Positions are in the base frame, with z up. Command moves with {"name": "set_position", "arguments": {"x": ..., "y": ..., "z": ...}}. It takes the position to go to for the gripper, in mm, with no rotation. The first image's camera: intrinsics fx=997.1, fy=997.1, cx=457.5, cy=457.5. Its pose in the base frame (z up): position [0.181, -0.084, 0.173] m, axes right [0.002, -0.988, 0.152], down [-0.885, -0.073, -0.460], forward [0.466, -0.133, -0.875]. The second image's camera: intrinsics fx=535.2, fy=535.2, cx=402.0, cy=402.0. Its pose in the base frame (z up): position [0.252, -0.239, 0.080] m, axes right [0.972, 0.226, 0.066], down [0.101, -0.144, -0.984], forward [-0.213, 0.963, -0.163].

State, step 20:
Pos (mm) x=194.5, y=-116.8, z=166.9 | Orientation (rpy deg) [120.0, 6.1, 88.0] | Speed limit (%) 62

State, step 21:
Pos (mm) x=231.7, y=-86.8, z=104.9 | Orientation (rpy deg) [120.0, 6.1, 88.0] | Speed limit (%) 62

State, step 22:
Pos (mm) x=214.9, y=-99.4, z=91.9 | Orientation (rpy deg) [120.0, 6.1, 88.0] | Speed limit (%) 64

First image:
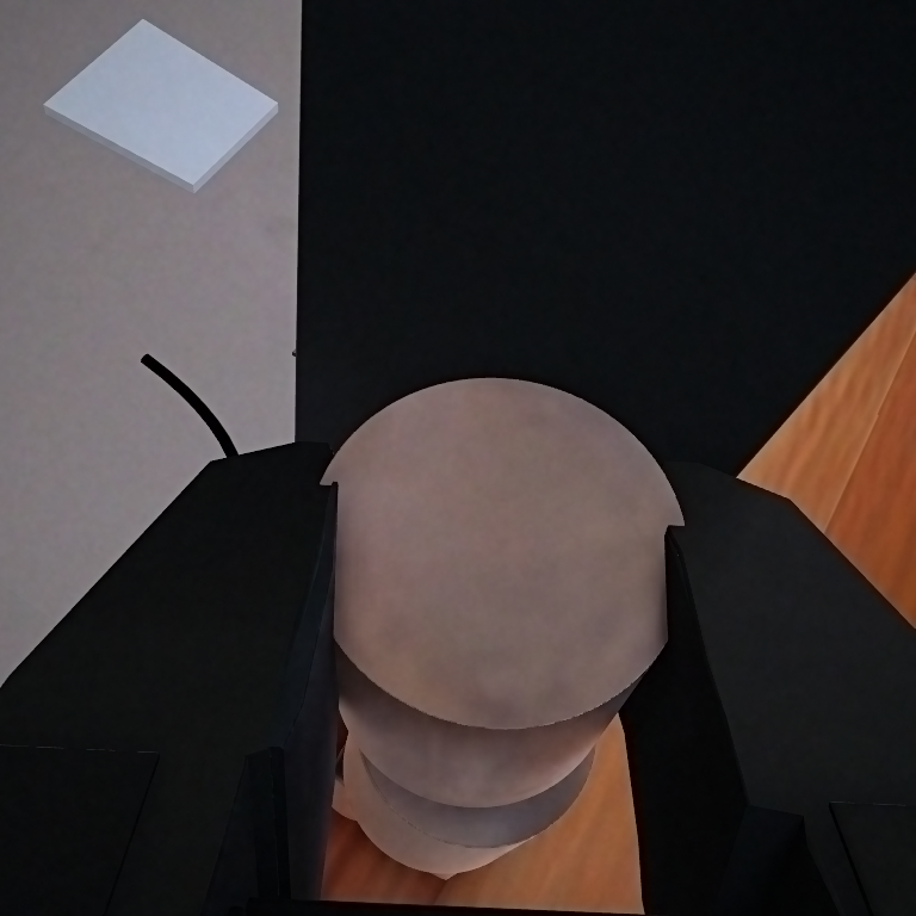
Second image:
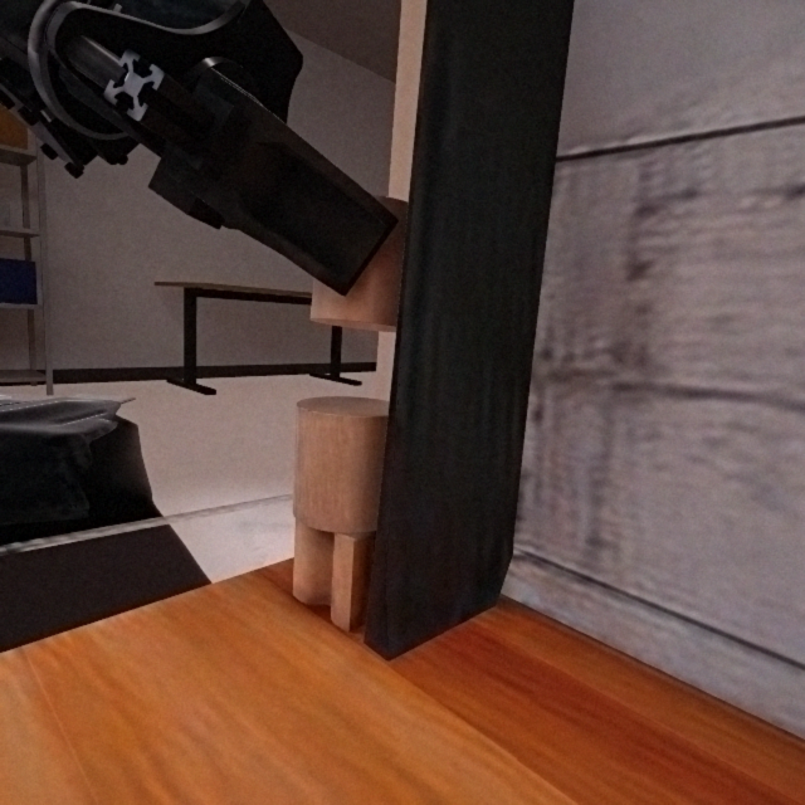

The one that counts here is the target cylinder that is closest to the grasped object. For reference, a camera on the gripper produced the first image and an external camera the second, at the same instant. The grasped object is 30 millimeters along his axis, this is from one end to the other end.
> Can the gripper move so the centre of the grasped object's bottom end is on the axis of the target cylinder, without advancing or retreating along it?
{"name": "set_position", "arguments": {"x": 214.0, "y": -103.4, "z": 91.9}}
